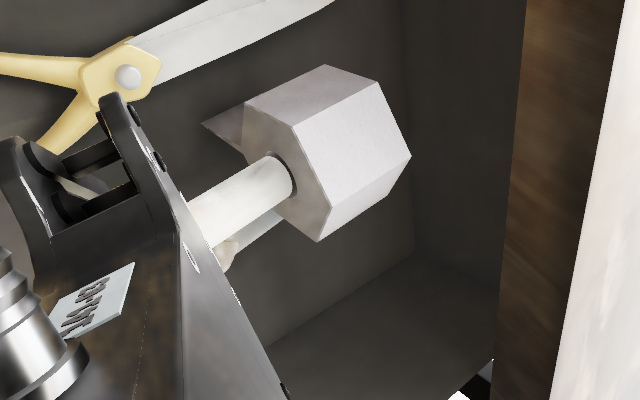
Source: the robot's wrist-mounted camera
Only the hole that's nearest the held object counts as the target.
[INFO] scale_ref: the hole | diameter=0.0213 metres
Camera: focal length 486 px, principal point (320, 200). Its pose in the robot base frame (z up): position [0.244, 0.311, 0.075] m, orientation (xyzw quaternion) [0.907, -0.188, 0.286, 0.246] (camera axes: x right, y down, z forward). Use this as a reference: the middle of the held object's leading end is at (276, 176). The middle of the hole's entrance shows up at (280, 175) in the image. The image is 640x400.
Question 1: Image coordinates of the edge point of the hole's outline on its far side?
(272, 180)
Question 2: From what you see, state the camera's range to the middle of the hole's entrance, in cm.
19.4 cm
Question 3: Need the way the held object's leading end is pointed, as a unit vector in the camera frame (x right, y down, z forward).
[0.67, -0.48, 0.57]
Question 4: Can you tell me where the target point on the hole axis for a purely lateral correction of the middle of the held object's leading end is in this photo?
(277, 177)
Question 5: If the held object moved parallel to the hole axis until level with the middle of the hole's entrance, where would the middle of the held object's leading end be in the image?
(279, 174)
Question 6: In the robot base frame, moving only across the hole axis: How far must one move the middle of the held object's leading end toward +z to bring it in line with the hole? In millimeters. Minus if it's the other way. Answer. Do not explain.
1
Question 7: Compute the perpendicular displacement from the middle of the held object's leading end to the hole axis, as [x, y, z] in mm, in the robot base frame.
[0.0, 0.1, 0.8]
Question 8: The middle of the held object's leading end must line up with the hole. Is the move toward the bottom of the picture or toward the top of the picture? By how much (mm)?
0 mm
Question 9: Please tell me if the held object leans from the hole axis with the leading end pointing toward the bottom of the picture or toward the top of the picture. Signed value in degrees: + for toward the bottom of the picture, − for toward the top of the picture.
-2
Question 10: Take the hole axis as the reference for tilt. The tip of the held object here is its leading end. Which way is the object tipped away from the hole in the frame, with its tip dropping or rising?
rising
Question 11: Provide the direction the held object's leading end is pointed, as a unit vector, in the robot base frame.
[0.99, -0.06, -0.16]
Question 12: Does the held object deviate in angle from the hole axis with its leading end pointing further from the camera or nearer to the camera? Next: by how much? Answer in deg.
10° further
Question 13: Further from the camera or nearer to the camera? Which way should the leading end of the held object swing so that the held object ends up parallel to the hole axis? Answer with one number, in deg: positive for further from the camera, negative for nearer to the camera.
-10
